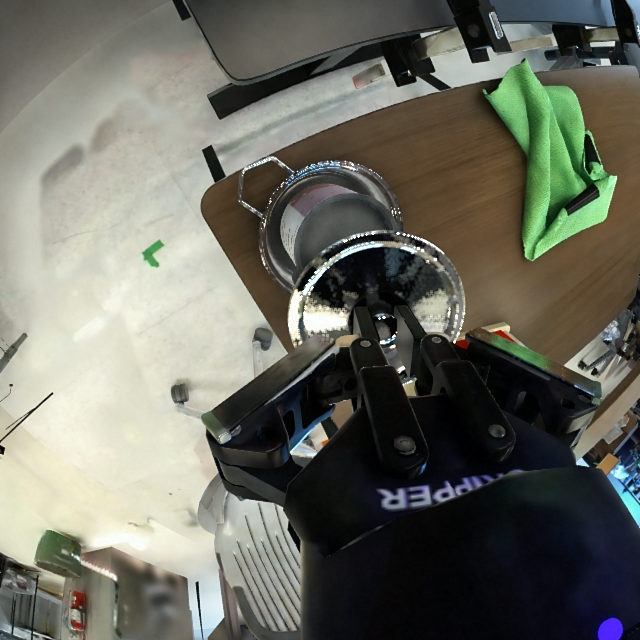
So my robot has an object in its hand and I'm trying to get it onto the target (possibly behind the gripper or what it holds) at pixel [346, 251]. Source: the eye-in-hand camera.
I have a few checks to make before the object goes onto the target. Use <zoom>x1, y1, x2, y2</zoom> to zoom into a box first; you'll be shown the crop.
<zoom>260, 110, 560, 410</zoom>
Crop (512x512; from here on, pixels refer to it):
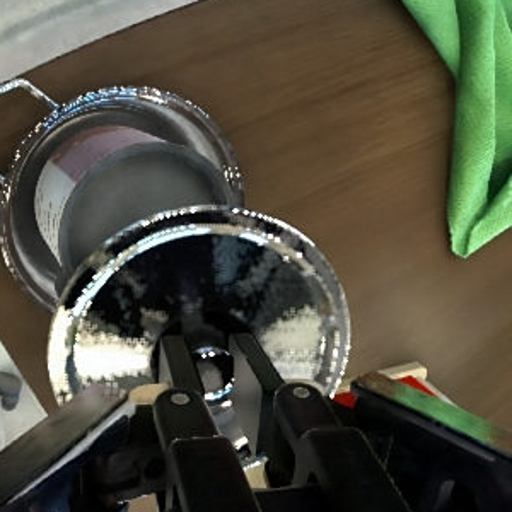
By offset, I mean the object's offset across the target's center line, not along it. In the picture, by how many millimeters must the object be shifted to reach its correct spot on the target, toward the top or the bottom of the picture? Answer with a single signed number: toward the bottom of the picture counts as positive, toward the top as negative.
-28.7 mm
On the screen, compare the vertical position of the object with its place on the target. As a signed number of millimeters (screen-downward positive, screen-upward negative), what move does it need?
-28.7 mm
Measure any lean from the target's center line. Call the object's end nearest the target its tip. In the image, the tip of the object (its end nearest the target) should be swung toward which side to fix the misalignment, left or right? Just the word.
left
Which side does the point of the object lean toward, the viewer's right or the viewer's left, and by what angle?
The viewer's right, 14°
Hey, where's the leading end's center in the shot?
(203, 355)
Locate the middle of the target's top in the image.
(147, 241)
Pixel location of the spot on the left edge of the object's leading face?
(69, 356)
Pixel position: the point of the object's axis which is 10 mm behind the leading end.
(208, 371)
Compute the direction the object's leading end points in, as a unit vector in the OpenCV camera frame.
[-0.01, -0.48, 0.88]
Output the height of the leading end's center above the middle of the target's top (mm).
31.1
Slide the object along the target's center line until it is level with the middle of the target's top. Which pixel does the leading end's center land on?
(168, 315)
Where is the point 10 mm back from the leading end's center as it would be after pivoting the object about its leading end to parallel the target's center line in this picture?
(216, 371)
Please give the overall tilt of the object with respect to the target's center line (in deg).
14
